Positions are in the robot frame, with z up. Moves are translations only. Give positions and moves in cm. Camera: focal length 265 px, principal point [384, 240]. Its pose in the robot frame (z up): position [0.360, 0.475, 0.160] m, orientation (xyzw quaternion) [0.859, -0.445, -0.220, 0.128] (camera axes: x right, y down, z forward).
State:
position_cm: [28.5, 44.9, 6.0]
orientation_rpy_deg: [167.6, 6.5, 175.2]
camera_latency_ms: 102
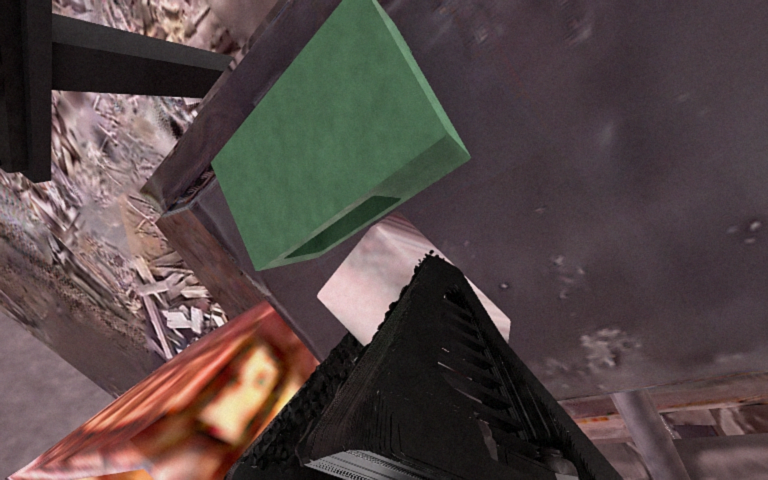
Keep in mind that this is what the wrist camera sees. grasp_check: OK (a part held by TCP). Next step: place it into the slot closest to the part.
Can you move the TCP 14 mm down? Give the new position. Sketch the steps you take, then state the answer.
Now at [28.5, 44.9, 6.0]
Move by [0.0, 0.0, -1.4]
x: 28.5 + 0.0 = 28.5
y: 44.9 + 0.0 = 44.9
z: 6.0 - 1.4 = 4.6
Final answer: [28.5, 44.9, 4.6]
